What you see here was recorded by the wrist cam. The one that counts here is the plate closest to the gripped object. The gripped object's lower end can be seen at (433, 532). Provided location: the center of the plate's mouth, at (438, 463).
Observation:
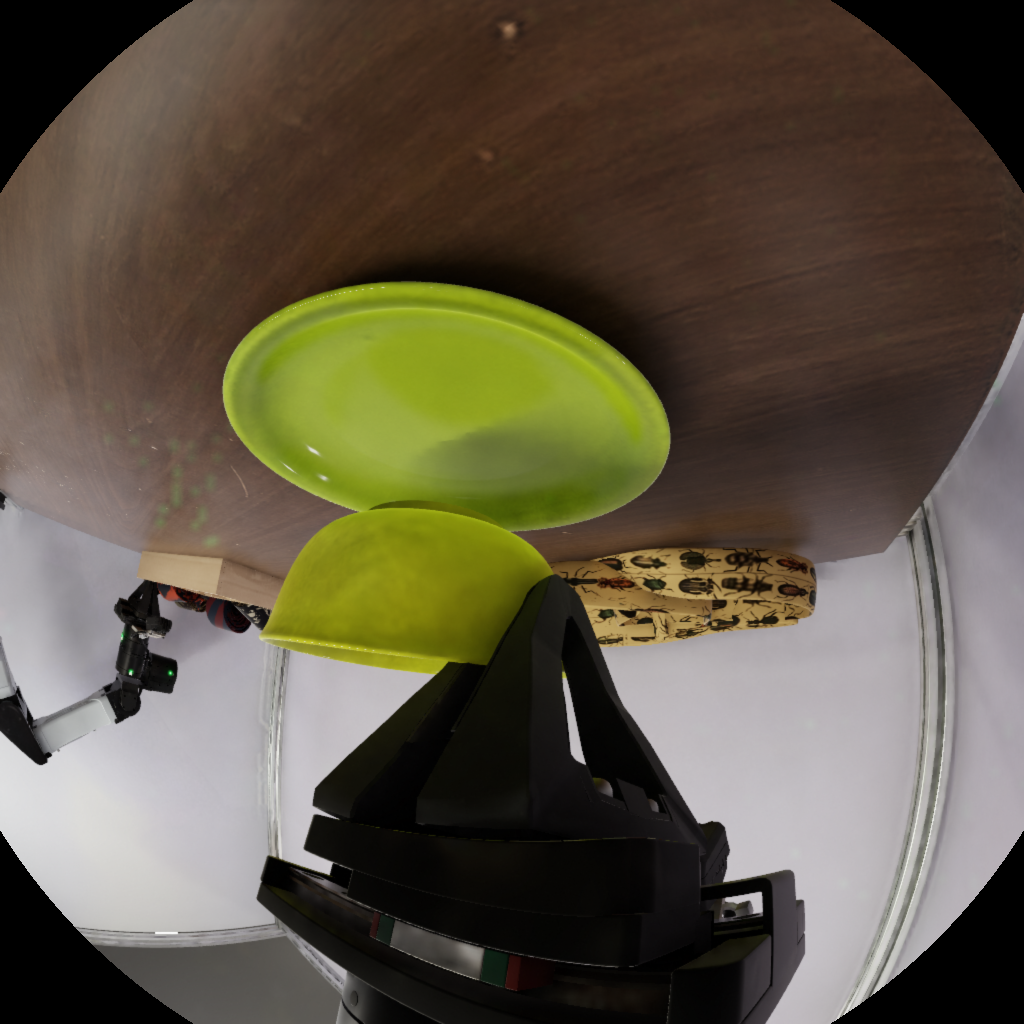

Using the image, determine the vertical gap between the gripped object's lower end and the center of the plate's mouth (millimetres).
17.6 mm
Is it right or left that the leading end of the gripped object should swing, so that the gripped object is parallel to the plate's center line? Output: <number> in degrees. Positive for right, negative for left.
0
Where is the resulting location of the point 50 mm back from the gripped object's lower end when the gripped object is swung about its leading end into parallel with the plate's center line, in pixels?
(419, 665)
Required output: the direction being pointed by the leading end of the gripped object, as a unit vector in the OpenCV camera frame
[0.05, -0.91, 0.42]
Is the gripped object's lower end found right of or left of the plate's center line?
Right
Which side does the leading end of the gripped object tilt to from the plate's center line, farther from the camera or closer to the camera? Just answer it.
Farther
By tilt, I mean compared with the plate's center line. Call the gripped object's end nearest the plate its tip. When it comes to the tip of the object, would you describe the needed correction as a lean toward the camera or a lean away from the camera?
Toward
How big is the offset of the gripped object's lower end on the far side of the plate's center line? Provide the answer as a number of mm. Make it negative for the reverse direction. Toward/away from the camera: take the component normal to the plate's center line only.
+24.2
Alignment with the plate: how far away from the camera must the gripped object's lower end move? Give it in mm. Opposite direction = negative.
-24.2
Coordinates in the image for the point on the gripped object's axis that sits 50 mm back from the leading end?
(419, 665)
